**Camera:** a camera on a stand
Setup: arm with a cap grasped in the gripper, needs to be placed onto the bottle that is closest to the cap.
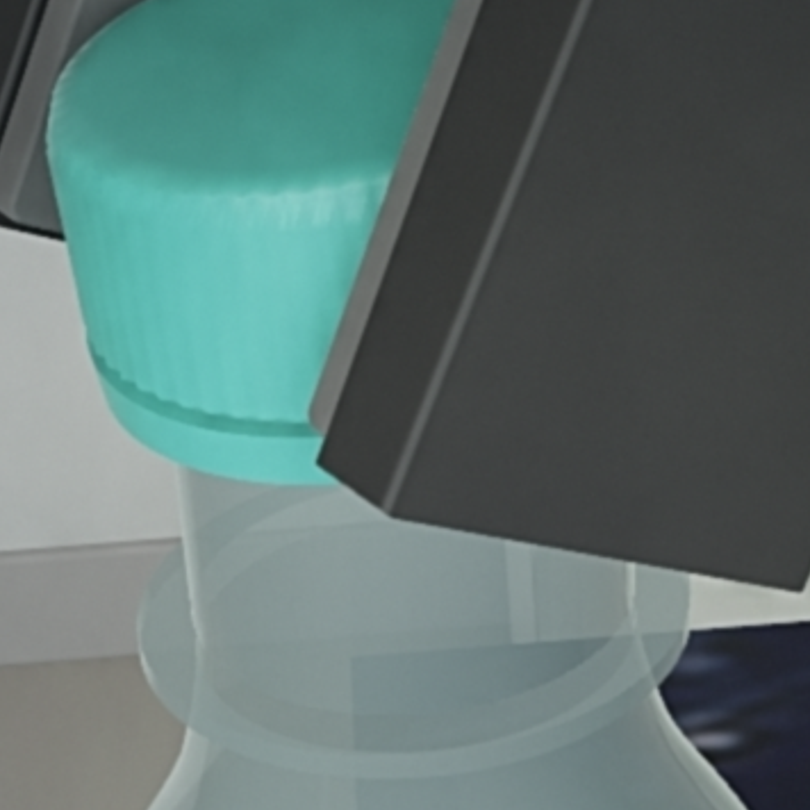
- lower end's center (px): (396, 319)
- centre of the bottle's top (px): (413, 591)
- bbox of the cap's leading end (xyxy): [101, 173, 695, 485]
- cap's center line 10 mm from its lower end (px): (363, 159)
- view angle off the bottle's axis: 58°
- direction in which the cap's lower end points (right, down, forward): [0.15, 0.81, 0.56]
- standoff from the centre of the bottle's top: 17.2 mm
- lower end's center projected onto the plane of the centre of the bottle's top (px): (417, 583)
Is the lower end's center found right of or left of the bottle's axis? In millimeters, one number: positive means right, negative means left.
0.3
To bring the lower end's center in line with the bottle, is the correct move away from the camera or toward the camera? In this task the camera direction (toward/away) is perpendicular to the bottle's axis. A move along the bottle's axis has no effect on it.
toward
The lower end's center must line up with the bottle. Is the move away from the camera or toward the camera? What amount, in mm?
toward, 0.8 mm
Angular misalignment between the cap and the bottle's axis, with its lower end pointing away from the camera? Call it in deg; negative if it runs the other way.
2
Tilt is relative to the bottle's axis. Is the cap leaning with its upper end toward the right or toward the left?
Its upper end is leaning toward the left.
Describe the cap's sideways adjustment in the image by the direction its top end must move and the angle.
Right, 6°
